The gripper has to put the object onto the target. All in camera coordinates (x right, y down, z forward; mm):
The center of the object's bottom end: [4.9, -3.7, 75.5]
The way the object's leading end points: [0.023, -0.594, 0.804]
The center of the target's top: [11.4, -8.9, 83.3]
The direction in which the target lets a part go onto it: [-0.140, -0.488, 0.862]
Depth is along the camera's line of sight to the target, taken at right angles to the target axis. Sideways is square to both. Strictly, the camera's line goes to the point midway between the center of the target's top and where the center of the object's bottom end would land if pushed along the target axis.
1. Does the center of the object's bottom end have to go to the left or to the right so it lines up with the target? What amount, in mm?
7.1 mm right

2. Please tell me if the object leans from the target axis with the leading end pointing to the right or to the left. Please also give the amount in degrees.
12° right

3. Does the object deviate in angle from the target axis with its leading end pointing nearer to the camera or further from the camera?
Nearer
